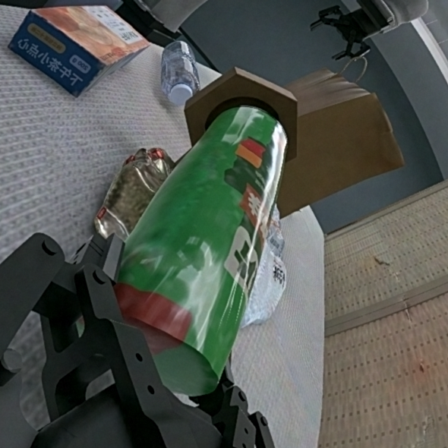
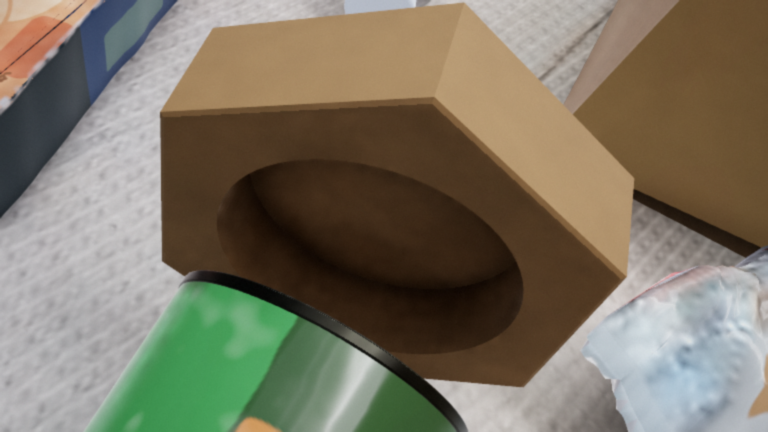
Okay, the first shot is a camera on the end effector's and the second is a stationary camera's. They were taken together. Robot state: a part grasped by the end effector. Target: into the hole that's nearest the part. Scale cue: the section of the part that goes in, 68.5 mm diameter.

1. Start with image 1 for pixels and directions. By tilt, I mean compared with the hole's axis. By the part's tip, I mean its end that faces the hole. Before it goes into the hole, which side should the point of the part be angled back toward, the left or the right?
It should be angled back toward the left.

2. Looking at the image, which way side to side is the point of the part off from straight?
Right

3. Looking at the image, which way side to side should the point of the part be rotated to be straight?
Left

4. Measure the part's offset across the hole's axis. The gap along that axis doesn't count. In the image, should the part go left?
Yes

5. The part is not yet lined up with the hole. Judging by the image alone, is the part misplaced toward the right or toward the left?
Toward the right

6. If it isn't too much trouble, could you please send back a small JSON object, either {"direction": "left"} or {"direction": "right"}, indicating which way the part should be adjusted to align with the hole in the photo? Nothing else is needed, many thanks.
{"direction": "left"}

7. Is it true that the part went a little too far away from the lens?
No

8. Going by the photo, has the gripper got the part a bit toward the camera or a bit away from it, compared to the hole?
A bit toward the camera, 3.2 mm.

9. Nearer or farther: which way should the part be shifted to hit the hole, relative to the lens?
Farther
